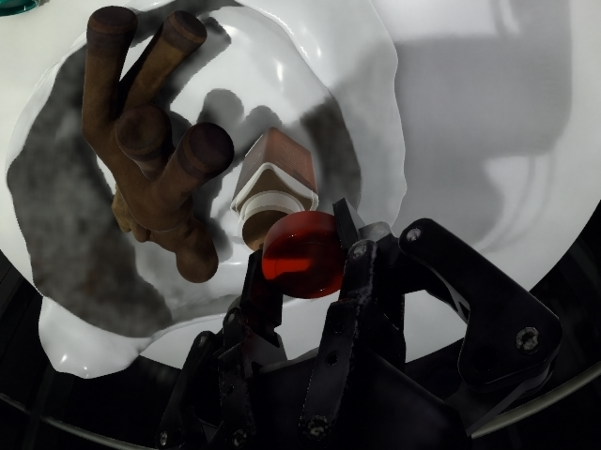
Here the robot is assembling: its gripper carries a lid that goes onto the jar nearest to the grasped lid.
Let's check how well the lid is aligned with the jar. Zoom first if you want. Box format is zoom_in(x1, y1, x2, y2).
zoom_in(180, 150, 430, 400)
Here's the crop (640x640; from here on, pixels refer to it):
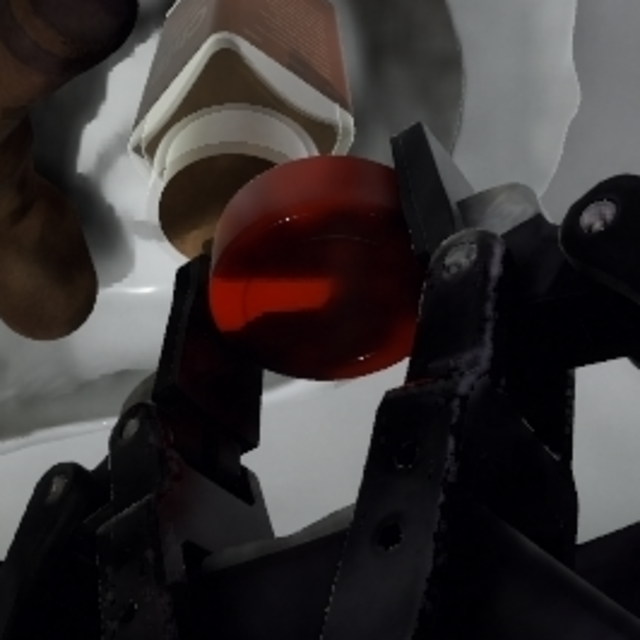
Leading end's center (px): (327, 250)
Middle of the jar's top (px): (234, 217)
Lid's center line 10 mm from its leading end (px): (330, 285)
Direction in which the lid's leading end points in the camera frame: [-0.02, -0.57, 0.82]
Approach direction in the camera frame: [-0.03, -0.62, 0.79]
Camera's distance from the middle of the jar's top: 15.5 cm
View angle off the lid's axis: 39.7°
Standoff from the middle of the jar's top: 14 mm
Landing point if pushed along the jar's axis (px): (324, 204)
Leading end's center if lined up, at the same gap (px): (231, 264)
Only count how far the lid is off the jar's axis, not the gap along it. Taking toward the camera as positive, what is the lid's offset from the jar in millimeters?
4 mm
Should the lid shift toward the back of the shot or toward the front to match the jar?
Toward the back
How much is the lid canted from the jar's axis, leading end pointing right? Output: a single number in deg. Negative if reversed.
0.7
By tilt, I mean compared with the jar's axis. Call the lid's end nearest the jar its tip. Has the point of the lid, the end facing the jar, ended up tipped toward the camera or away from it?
Away from it
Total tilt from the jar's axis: 3.3°
